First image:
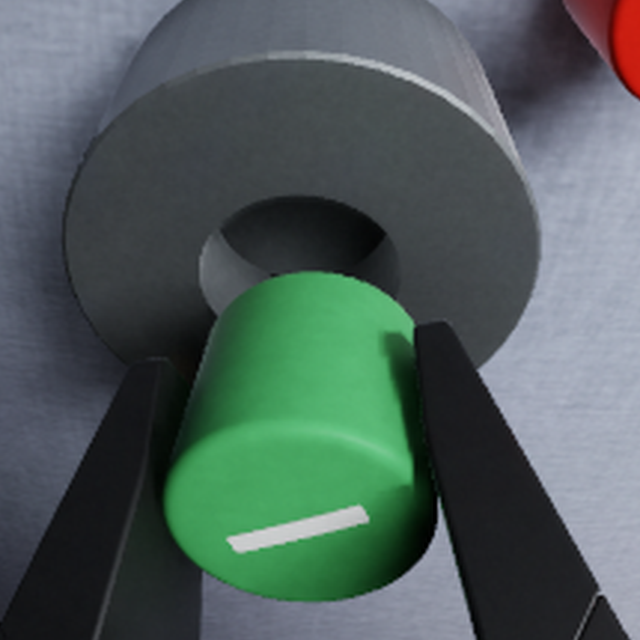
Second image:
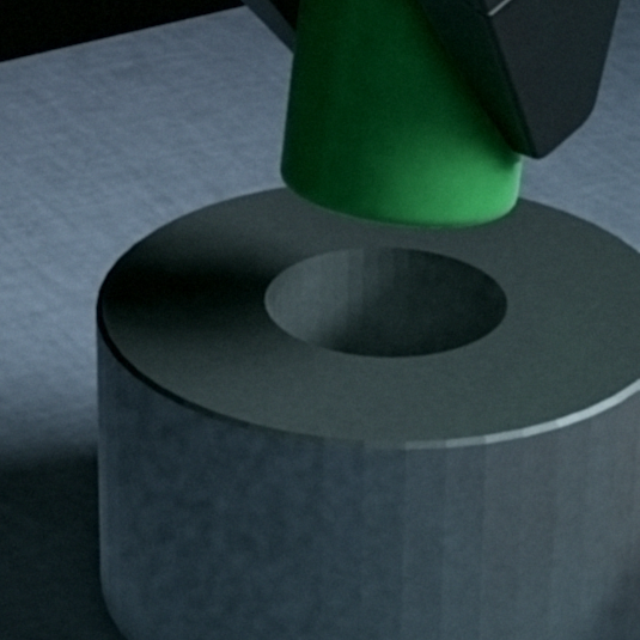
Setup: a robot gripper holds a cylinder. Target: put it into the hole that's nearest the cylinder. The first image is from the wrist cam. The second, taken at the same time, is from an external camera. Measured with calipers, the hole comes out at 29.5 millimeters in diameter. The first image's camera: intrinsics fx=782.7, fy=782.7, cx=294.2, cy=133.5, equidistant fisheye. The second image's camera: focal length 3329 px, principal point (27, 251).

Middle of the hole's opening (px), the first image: (299, 278)
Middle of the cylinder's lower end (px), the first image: (316, 360)
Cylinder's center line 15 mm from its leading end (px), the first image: (307, 437)
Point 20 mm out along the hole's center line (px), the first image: (295, 380)
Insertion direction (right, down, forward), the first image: [0.03, -0.49, 0.87]
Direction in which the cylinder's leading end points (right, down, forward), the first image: [0.09, -0.35, 0.93]
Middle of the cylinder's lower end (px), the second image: (396, 192)
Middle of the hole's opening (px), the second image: (386, 300)
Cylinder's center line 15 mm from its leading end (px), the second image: (412, 72)
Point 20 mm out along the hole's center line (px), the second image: (389, 152)
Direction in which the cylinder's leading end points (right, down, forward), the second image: [-0.08, 0.94, 0.32]
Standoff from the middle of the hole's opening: 15.9 mm
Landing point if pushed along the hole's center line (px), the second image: (393, 310)
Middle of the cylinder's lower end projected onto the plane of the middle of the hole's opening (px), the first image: (317, 282)
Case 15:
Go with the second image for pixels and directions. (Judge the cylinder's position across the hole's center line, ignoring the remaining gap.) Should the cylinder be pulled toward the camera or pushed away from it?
pushed
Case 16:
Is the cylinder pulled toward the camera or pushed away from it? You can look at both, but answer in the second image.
pulled
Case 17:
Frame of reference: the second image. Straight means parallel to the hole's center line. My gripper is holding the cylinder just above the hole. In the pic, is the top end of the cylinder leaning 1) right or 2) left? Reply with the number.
1
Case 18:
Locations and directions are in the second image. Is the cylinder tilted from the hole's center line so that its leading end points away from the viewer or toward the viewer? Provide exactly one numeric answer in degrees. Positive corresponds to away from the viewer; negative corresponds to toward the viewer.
-8
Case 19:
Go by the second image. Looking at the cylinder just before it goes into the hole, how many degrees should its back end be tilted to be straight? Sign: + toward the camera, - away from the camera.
+8°
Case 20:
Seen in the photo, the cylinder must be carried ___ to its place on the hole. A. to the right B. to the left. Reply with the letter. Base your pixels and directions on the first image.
B
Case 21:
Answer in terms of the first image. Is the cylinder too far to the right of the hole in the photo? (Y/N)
Y
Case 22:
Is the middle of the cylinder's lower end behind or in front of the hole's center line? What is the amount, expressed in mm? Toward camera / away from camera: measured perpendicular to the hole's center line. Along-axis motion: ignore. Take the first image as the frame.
0.6 mm behind
